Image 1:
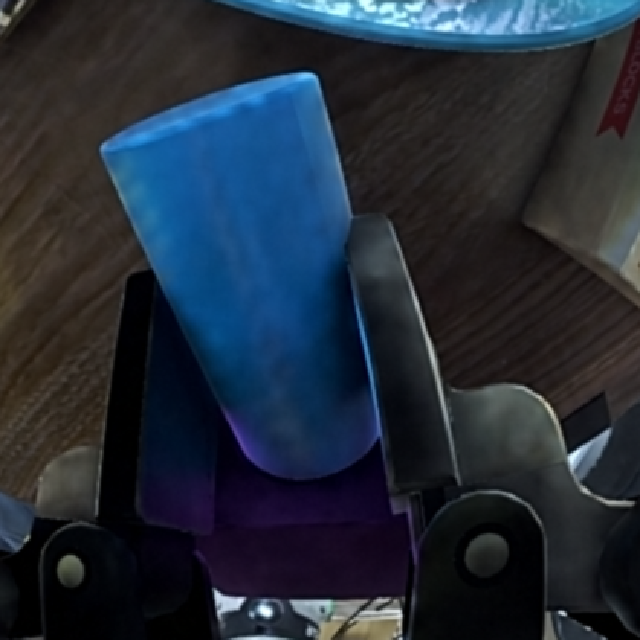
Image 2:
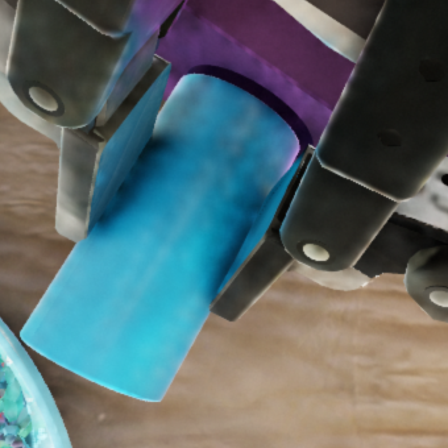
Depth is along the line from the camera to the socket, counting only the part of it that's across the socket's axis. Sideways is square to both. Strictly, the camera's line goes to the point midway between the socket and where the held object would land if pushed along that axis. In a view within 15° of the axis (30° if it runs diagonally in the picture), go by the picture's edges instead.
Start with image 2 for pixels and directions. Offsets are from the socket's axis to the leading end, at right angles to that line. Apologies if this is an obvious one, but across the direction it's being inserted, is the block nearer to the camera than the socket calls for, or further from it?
nearer

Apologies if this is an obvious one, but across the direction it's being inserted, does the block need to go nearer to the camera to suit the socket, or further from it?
further

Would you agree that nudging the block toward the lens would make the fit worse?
Yes

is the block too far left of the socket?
yes

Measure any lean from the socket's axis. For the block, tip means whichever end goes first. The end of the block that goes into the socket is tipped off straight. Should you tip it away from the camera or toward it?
away
